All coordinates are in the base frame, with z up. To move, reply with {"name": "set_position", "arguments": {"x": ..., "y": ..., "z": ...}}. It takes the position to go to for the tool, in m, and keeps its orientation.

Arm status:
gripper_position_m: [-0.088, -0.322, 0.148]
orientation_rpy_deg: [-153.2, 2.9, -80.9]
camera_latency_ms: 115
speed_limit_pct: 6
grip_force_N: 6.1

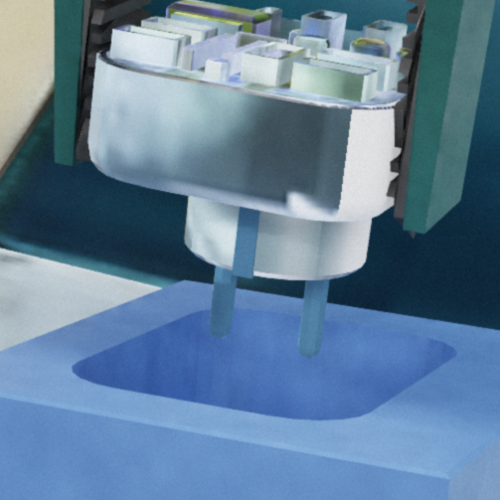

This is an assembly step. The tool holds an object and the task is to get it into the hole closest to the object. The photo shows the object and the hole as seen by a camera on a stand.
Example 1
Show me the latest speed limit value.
6%
